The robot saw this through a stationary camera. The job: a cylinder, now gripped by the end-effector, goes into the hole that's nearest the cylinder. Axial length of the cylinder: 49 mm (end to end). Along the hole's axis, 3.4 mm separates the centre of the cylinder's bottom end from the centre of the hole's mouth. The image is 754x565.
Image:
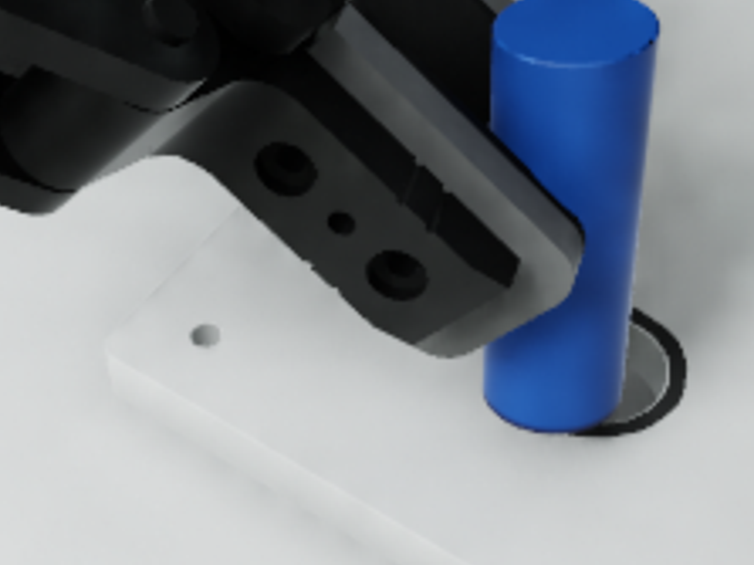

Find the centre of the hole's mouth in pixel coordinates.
[594, 367]

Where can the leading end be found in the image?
[551, 392]

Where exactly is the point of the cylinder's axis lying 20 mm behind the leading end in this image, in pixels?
[559, 257]

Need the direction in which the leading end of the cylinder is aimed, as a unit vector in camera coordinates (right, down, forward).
[0.15, 0.76, 0.64]

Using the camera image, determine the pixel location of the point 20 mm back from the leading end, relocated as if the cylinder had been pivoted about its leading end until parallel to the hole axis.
[563, 280]

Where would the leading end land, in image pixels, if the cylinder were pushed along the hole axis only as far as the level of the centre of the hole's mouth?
[549, 409]

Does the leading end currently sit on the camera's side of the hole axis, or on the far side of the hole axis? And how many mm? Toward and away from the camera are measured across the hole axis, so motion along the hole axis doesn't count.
7.3 mm to the camera's side

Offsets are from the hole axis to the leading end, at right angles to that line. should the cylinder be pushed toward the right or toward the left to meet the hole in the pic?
toward the right

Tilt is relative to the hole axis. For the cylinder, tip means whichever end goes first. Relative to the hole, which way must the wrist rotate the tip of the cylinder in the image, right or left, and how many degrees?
Left, 2 degrees

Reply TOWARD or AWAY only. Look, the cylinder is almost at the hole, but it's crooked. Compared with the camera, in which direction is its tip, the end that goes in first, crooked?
TOWARD

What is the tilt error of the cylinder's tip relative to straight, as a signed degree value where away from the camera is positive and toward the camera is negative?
-10°
